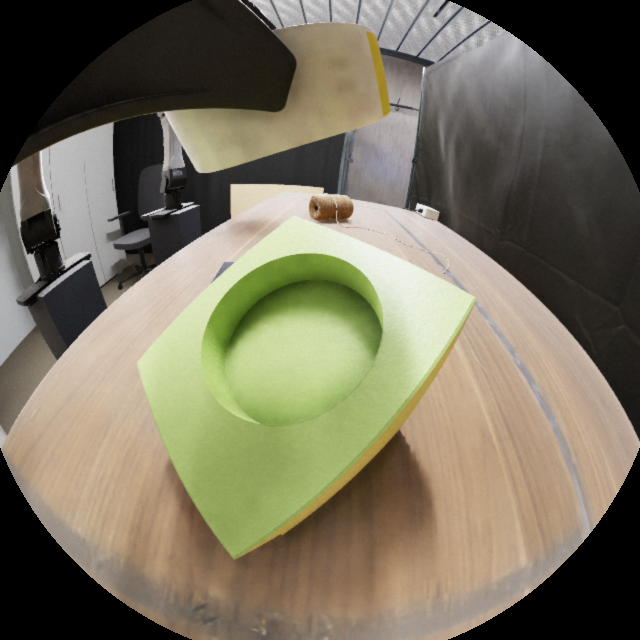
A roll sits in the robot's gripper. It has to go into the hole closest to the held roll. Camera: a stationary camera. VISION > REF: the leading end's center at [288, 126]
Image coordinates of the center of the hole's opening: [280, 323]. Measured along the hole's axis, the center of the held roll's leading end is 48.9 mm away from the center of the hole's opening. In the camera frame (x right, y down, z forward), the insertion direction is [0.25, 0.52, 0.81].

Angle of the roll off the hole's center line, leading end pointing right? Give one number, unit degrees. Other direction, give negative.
0
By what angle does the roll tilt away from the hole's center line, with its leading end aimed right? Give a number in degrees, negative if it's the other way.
0
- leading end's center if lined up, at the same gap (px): [194, 199]
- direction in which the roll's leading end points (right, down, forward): [0.24, 0.52, 0.82]
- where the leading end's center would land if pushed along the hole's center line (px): [324, 232]
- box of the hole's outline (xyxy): [200, 253, 382, 424]
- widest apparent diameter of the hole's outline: 194 px
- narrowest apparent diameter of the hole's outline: 157 px
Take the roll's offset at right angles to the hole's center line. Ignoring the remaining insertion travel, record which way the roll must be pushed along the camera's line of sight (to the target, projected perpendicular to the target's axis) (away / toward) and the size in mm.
Toward, 37.0 mm
